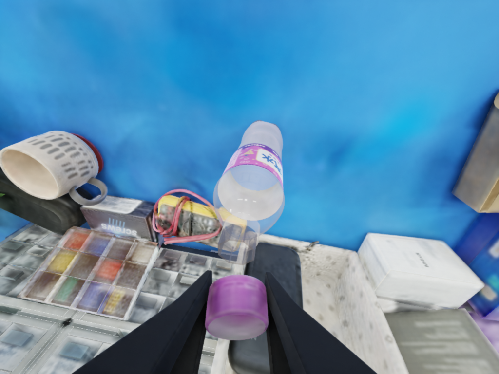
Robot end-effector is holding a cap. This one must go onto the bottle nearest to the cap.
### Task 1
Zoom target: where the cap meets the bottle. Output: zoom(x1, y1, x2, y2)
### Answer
zoom(180, 210, 310, 340)
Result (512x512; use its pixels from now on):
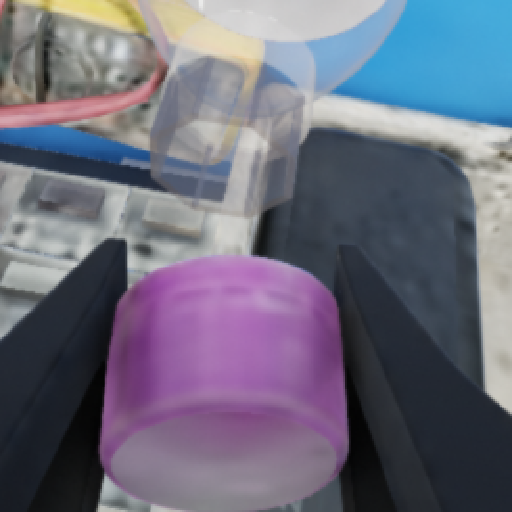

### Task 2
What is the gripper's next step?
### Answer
Swing the cap's back end 10° left, pivoting on its leading end. Move the cap 0.54 cm left and 0.23 cm towards the camera. Then guide it straight on.

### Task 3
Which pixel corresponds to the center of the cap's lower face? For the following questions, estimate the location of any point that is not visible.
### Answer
(227, 319)

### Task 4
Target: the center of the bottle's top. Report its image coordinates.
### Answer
(221, 168)

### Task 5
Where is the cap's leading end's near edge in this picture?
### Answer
(242, 253)

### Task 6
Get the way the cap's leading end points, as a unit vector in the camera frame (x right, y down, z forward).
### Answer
[-0.03, -0.54, 0.84]

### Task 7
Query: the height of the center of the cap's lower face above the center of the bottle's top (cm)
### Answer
2.18 cm

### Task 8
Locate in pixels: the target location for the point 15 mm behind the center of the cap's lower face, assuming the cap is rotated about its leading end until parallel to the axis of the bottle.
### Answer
(203, 445)

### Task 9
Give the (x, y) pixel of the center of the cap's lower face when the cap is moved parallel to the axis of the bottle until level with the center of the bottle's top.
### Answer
(252, 184)
